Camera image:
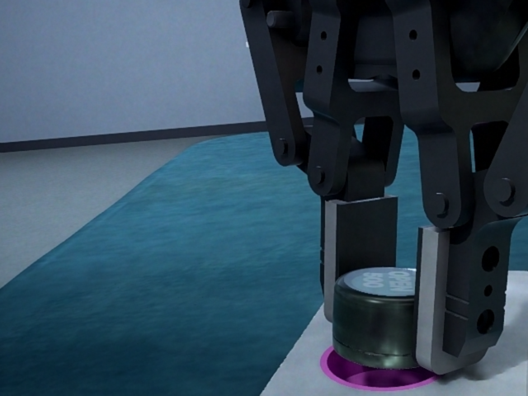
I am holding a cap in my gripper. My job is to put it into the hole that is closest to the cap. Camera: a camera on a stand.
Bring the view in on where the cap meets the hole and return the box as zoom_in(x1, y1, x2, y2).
zoom_in(270, 176, 490, 396)
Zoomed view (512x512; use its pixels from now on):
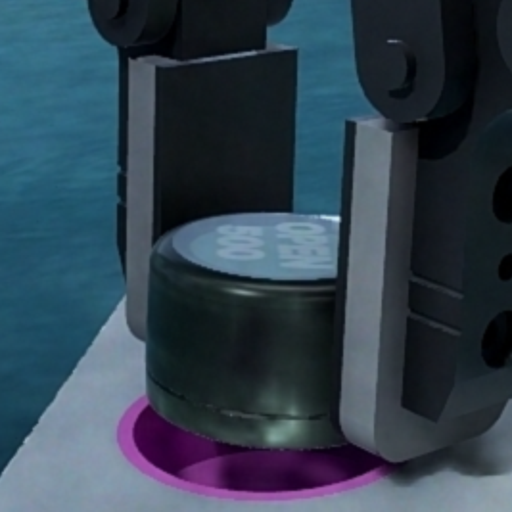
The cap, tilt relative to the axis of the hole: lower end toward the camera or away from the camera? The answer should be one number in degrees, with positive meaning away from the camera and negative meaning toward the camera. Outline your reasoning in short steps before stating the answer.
Lower end at (270, 397)
10 mm back along its center line: (273, 317)
If it were straight, that would be at (265, 318)
The difference has a component of 1.3 px away from the camera
At about 3.34 px/mm, that's 1.3 / 3.34 = 0.4 mm
Its top leans asin(0.4 / 10) = 2° that way, so its lower end points toward the camera
So: -2
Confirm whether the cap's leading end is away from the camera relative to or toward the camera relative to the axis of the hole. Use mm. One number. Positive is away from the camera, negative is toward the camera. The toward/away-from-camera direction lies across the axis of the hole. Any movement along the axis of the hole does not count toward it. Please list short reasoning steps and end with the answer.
Lower end at (270, 397), hole at (269, 425)
Gap along the axis ≈ 3.7 mm
Pushed straight in, it lands at (272, 426)
Its miss has a component of 0.8 px toward the camera
Scale that way ≈ 3.79 px/mm
Offset = 0.8 / 3.79 = 0.2 mm
So: -0.2
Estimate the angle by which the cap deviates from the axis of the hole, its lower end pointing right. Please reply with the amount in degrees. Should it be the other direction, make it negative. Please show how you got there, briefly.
Lower end at (270, 397)
10 mm back along its center line: (273, 317)
If it were straight, that would be at (265, 318)
The difference has a component of 7.9 px right
At about 8.62 px/mm, that's 7.9 / 8.62 = 0.9 mm
Its top leans asin(0.9 / 10) = 5° that way, so its lower end points left
So: -5
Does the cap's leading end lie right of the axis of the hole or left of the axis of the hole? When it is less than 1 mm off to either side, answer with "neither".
neither
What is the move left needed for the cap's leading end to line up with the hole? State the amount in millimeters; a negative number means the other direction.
0.4
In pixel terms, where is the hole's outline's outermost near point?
(273, 492)
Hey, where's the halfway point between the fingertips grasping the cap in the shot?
(308, 328)
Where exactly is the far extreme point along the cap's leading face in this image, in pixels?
(267, 351)
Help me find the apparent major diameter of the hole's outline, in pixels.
276 px
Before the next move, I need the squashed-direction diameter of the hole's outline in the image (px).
123 px
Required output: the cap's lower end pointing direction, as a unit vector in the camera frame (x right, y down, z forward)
[0.00, 0.98, 0.21]
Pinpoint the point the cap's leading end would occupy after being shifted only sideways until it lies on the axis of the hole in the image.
(267, 396)
